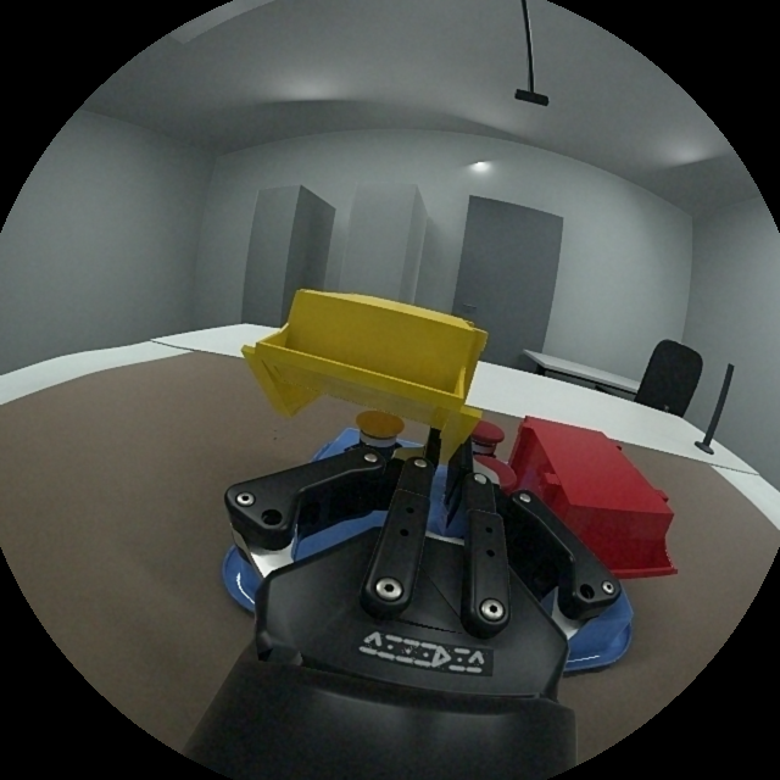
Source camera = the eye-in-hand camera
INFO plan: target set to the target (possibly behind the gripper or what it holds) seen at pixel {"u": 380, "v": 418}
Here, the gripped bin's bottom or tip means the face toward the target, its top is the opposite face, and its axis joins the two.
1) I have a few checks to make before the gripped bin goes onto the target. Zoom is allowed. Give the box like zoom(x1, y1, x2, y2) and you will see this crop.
zoom(170, 250, 480, 560)
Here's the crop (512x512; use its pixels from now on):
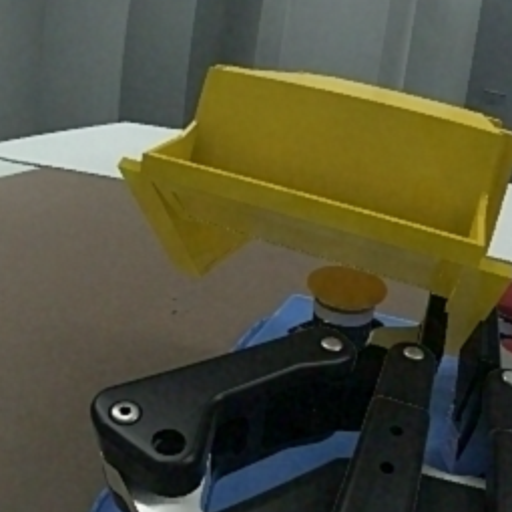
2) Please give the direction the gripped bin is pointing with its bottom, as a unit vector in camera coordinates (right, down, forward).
[-0.22, 0.92, 0.32]
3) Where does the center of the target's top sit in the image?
(347, 278)
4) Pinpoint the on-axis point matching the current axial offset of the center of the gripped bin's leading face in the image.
(351, 255)
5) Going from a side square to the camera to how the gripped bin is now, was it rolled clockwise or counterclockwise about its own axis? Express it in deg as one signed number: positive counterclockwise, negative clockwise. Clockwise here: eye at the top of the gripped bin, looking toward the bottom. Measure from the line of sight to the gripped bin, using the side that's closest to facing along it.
-8
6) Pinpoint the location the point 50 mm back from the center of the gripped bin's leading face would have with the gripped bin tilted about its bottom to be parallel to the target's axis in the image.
(367, 149)
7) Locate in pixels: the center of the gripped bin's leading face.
(352, 250)
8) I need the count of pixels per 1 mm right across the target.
2.1
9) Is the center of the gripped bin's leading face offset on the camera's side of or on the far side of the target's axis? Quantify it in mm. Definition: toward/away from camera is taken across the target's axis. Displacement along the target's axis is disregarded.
Hard to tell from this view: somewhere between 4 mm to the far side and 14 mm to the far side. A closer look or another angle would help.
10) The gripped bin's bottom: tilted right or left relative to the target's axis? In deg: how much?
left, 4 degrees
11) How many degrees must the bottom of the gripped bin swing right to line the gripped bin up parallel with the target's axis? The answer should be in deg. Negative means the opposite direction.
4
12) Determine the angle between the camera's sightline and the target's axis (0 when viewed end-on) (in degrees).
66 degrees
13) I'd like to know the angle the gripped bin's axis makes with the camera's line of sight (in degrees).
69 degrees
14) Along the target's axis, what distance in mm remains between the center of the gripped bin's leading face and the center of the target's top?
12 mm
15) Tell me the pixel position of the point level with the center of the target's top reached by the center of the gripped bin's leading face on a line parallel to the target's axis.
(348, 273)
